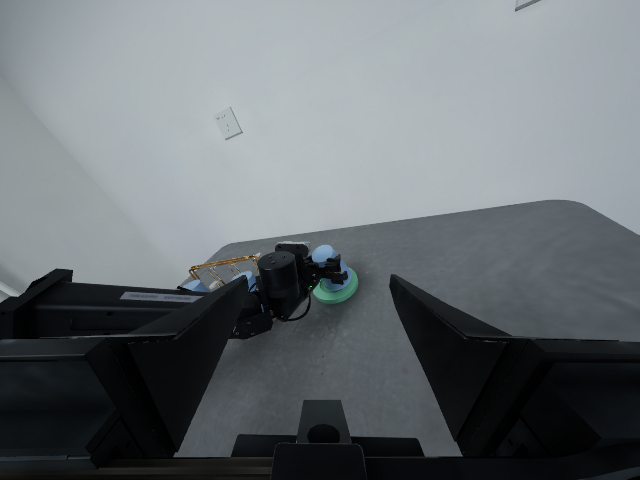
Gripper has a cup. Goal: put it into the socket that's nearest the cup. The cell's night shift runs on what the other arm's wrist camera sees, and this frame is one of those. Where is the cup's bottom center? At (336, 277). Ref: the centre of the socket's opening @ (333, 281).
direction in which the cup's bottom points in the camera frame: [0.39, 0.68, 0.62]
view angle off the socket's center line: 49°
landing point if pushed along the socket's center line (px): (338, 281)
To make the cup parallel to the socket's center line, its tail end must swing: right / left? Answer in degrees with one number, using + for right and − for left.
7
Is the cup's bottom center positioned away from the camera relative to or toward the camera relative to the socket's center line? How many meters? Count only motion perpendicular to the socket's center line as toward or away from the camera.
Unclear from this view: probably between 0.011 m toward and 0.007 m away. A closer look or another angle would help.
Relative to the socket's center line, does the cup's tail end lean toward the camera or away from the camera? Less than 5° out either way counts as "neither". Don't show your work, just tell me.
toward
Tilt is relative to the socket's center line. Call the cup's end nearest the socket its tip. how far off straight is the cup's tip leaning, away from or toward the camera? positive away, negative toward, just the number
+10°
